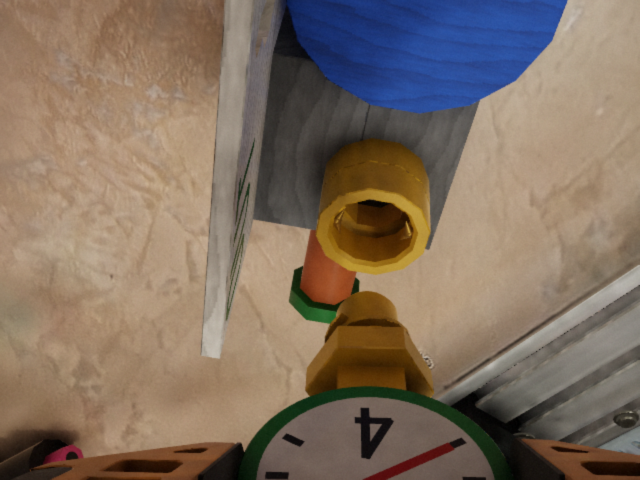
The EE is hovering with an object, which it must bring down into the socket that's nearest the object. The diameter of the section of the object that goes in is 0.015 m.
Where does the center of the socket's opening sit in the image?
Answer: (372, 234)

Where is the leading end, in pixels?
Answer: (366, 312)

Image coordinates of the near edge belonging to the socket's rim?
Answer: (374, 201)

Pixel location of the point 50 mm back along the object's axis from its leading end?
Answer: (372, 467)

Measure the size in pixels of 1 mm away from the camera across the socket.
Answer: 2.9

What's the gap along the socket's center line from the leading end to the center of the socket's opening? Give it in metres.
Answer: 0.0209 m

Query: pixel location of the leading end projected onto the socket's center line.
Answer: (369, 291)

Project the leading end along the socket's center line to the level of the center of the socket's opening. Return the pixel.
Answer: (370, 255)

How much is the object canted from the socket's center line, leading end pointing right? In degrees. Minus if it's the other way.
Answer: -3

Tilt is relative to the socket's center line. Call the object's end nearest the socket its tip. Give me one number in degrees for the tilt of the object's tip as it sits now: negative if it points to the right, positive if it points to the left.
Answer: +3°

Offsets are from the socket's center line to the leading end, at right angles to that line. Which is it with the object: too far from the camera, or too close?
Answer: Too far from the camera, 7.4 mm.

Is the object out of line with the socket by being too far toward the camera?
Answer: No

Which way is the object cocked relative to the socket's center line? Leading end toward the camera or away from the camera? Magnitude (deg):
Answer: Away, 12°

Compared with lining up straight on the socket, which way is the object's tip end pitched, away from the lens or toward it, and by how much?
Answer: Away from the lens, 12°
